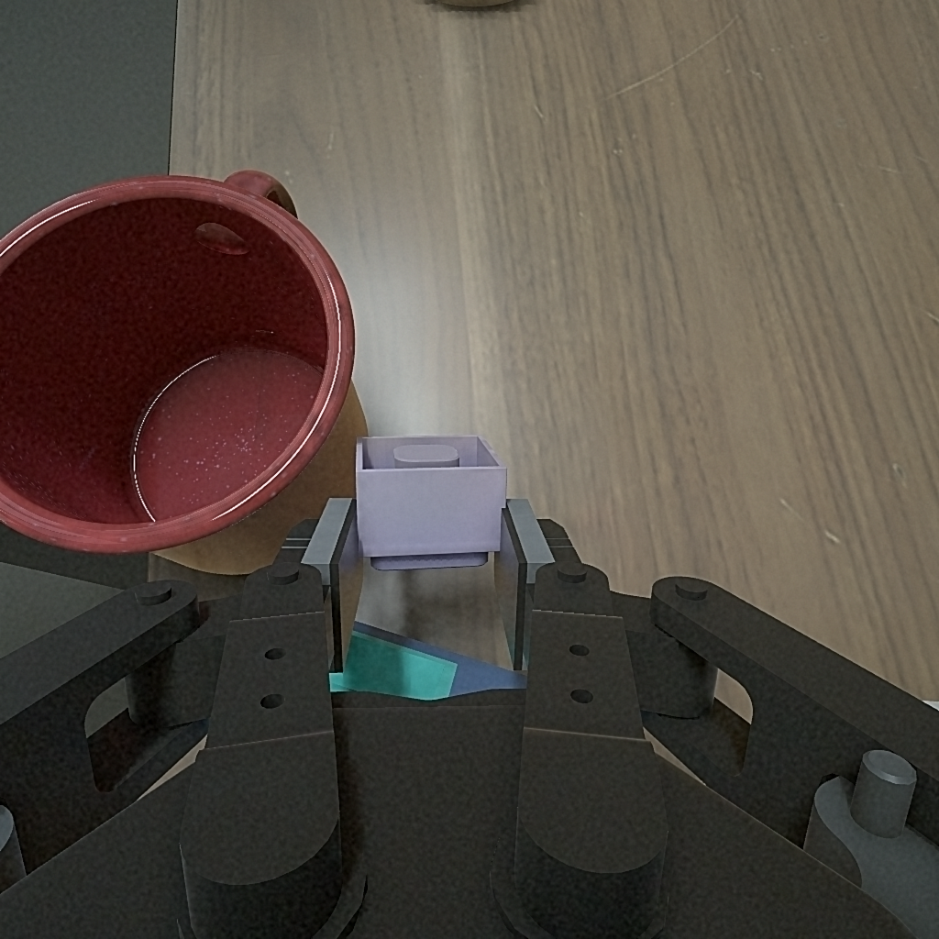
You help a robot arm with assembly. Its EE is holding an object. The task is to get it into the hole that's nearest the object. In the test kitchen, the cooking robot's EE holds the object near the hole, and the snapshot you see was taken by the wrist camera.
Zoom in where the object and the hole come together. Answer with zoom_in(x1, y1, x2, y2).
zoom_in(110, 310, 580, 780)
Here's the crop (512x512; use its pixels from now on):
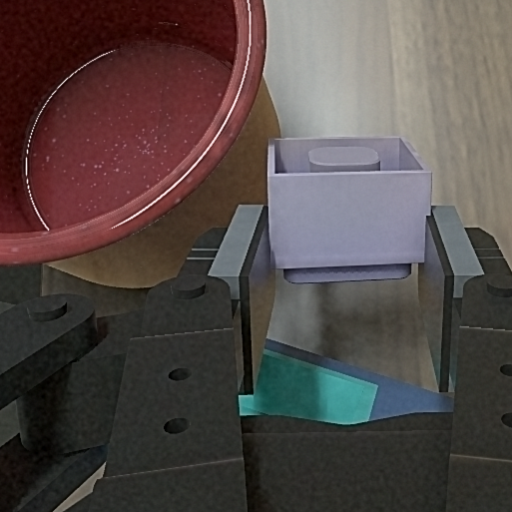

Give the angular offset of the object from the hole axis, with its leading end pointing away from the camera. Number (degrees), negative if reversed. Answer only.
9

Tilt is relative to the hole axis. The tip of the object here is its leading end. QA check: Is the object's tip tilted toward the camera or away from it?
The tip is tilted 9° away from the camera.

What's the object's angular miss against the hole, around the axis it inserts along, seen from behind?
16 degrees counterclockwise

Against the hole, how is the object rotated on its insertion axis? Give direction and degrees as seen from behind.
Anticlockwise 16°

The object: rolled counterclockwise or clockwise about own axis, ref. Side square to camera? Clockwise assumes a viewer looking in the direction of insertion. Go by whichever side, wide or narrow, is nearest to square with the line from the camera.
Counterclockwise

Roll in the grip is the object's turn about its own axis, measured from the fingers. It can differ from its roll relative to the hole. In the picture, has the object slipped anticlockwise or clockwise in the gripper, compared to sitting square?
anticlockwise

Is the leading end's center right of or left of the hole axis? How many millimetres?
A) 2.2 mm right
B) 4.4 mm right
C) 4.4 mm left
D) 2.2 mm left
B

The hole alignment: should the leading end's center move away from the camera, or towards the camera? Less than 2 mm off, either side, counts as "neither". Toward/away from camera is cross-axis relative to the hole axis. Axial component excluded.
Towards

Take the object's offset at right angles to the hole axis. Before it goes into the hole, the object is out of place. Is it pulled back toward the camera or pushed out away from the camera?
Pushed out
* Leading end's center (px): [343, 257]
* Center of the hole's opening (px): [283, 392]
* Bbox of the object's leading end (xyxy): [282, 234, 414, 285]
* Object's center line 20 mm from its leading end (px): [343, 170]
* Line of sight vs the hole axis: 65 degrees
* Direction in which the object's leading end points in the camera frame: [-0.02, 0.96, 0.27]
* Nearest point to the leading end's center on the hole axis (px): [322, 258]
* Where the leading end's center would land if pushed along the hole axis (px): [306, 386]
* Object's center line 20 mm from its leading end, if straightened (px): [369, 171]
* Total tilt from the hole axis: 18 degrees
